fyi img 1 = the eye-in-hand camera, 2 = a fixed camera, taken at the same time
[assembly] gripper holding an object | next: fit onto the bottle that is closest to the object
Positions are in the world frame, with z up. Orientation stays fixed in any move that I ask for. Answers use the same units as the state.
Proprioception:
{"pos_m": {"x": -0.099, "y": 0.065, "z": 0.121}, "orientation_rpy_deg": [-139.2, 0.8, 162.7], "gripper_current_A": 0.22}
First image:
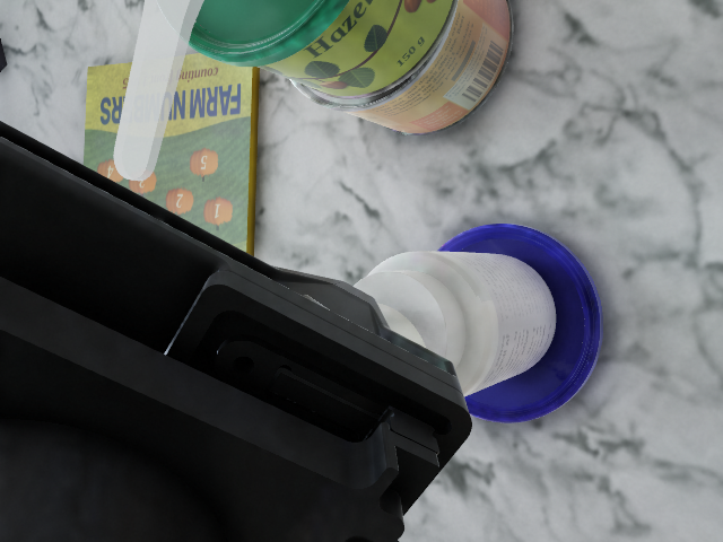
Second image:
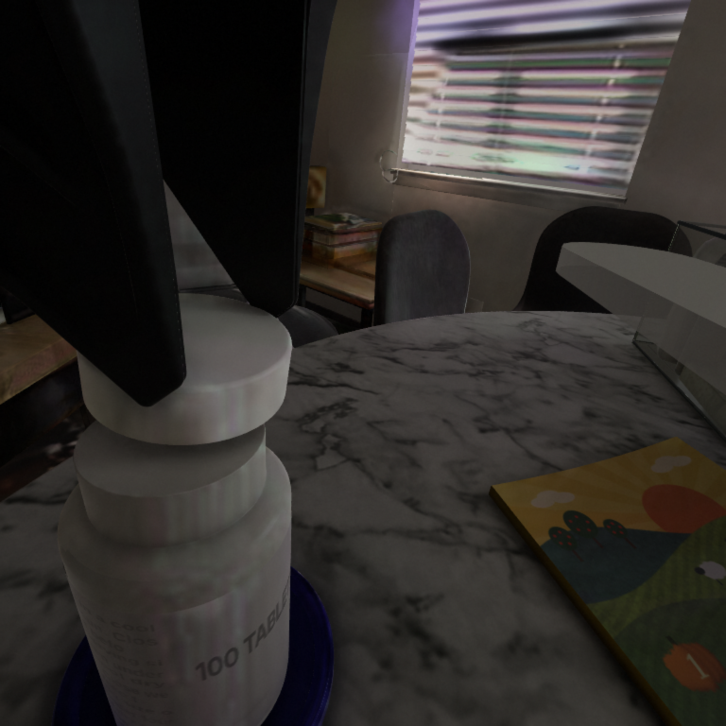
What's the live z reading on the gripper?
0.121
